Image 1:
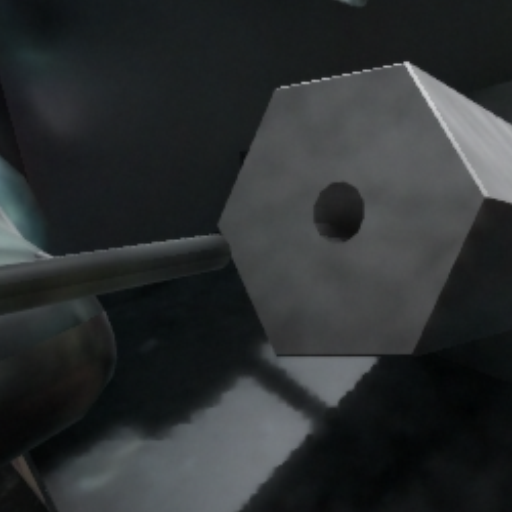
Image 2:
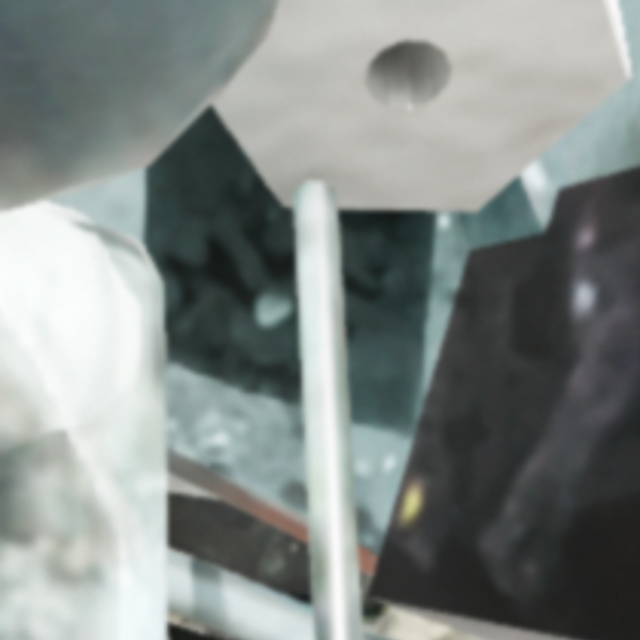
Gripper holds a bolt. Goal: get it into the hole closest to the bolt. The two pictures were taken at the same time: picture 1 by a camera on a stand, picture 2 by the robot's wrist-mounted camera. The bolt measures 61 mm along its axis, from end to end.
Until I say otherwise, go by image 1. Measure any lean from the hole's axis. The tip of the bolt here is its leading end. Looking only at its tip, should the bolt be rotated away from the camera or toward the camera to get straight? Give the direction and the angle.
Toward the camera, 4°

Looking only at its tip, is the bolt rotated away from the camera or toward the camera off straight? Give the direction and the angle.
Away from the camera, 4°

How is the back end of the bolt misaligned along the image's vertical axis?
Tilted down

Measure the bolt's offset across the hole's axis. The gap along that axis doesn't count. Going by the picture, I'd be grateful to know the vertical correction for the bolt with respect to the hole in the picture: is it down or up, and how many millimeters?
Up, 6.2 mm

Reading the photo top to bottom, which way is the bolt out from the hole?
Toward the bottom

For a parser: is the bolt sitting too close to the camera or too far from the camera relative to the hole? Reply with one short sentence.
It is too far from the camera.
